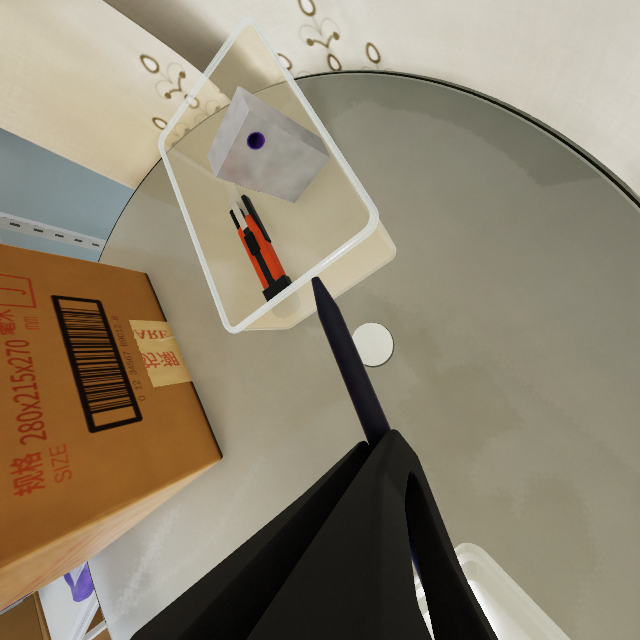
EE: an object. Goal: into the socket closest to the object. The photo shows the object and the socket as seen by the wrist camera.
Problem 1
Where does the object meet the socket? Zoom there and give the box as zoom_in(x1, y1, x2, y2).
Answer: zoom_in(130, 110, 440, 420)
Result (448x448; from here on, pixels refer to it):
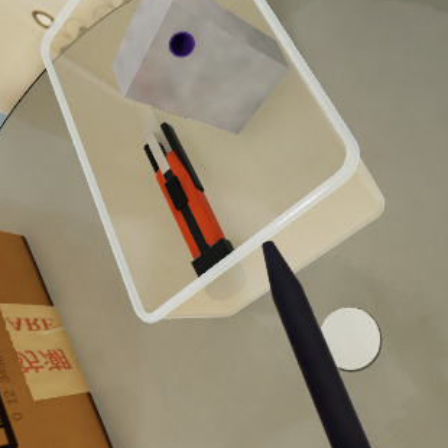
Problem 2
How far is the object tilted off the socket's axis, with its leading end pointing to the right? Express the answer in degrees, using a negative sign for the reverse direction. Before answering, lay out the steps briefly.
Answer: Leading end at [266, 241]
50 mm back along its center line: [327, 390]
If it were straight, that would be at [329, 390]
The difference has a component of 2.0 px to the left
At about 3.56 px/mm, that's 2.0 / 3.56 = 0.6 mm
Its back end leans asin(0.6 / 50) = 1° that way, so its leading end points to the right
=> 1
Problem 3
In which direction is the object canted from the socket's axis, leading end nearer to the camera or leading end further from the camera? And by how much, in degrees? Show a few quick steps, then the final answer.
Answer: If it were straight, the object would be seen about 66° from end-on
It's seen about 62° from end-on
Its back end leans 66 - 62 = 4° nearer to the camera, so its leading end points further from the camera
=> further, 4 degrees
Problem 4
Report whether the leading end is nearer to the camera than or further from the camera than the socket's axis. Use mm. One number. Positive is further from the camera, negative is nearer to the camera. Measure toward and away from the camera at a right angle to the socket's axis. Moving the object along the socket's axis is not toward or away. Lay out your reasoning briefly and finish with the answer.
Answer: Leading end at [266, 241], socket at [181, 44]
Gap along the axis ≈ 90.3 mm
Pushed straight in, it lands at [180, 39]
Its miss has a component of 5.7 px nearer to the camera
Scale that way ≈ 2.49 px/mm
Offset = 5.7 / 2.49 = 2.3 mm
=> -2.3
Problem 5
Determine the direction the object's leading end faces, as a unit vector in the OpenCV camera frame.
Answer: [-0.35, -0.88, 0.34]
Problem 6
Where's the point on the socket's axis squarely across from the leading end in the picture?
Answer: [267, 244]
